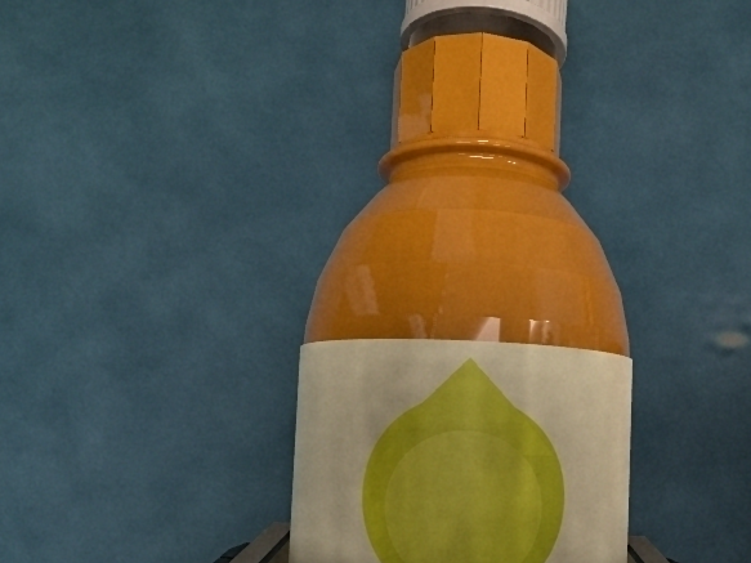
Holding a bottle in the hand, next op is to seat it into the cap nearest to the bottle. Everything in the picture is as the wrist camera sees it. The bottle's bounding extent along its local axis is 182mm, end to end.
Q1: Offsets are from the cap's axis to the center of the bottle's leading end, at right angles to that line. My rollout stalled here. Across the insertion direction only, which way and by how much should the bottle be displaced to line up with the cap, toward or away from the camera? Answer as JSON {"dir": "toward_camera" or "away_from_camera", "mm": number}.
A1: {"dir": "away_from_camera", "mm": 24.9}

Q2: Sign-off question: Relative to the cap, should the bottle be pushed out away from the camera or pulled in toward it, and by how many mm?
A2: Out away from the camera, 24.9 mm

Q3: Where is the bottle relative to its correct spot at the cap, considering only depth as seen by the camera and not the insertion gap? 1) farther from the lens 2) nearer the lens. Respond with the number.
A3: 2

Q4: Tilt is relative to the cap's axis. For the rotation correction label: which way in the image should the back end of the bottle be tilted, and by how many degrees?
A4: Left, 1.9°

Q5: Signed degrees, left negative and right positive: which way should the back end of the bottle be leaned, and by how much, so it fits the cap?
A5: -1.9°

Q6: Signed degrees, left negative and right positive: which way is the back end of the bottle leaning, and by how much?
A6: +1.9°
